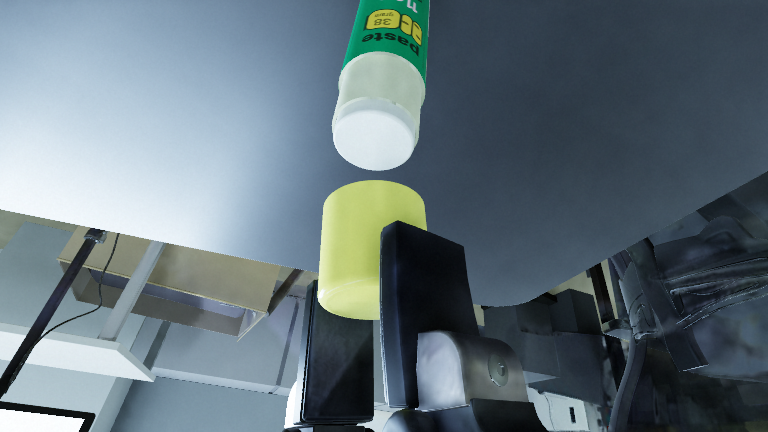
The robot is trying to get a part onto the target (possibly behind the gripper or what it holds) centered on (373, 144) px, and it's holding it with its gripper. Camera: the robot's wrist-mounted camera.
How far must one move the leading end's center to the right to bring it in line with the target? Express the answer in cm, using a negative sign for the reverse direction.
-0.32

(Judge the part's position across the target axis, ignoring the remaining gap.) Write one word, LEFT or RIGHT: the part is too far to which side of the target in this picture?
RIGHT

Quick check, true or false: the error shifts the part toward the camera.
False

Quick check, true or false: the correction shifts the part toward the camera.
True

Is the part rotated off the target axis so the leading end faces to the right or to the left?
Left

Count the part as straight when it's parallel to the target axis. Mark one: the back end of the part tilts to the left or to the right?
right
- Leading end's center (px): (374, 211)
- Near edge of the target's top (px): (377, 111)
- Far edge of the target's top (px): (369, 171)
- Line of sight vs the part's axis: 56°
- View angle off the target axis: 45°
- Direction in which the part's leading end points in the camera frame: [-0.03, -0.84, 0.54]
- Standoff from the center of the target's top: 1.57 cm
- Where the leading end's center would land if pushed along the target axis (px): (379, 172)
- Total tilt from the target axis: 7°
